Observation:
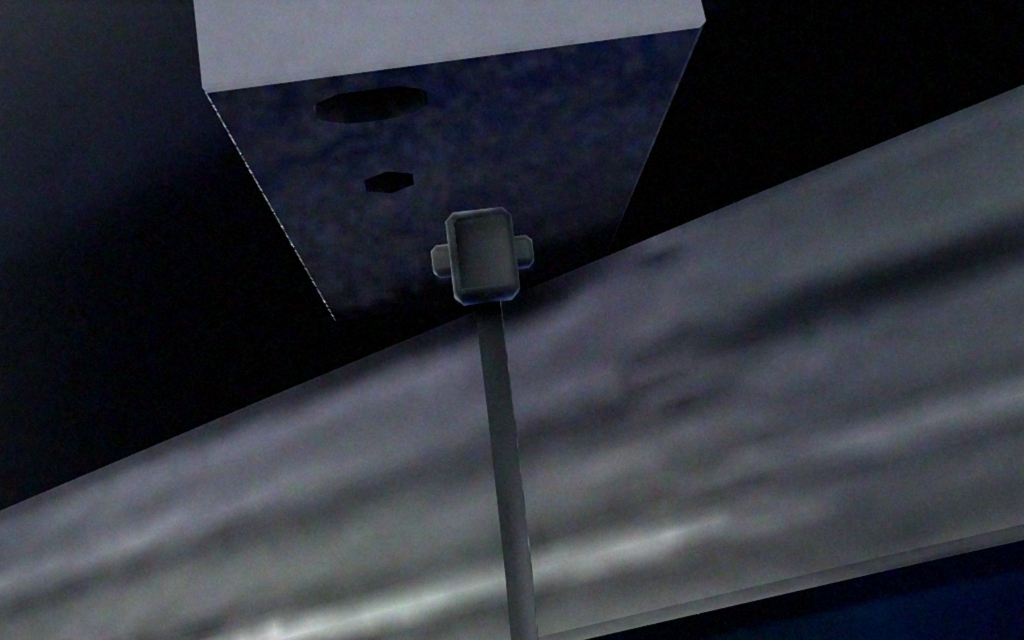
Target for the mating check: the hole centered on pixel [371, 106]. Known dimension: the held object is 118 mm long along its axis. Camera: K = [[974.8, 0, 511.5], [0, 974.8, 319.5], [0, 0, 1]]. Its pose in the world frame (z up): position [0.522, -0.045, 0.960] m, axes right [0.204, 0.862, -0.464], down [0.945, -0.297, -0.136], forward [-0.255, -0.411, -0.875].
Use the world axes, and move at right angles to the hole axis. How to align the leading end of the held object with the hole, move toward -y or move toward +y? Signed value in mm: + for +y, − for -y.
-9
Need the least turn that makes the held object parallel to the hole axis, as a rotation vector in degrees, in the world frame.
[0, -4, 8]
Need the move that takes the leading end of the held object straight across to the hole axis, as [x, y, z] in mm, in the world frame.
[-0.4, -8.5, 4.6]
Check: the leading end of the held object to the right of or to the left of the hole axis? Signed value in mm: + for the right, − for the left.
10
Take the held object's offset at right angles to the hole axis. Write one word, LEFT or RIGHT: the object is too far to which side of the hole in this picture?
RIGHT
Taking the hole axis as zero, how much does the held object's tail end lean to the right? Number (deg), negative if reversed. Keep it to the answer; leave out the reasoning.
-5.2
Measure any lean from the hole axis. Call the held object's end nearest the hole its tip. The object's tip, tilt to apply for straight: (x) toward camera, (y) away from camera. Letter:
y
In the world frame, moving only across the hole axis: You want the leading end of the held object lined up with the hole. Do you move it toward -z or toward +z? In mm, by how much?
+z, 5 mm
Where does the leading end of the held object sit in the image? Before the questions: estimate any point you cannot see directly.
[477, 212]
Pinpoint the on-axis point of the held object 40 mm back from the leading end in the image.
[503, 589]
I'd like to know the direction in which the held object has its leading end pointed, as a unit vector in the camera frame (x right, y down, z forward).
[-0.07, -0.99, 0.11]
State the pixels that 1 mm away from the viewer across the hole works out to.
4.2
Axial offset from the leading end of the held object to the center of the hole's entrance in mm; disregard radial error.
14 mm
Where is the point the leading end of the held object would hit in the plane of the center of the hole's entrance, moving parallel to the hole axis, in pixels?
[457, 93]
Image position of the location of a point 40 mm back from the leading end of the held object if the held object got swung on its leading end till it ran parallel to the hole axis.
[541, 590]
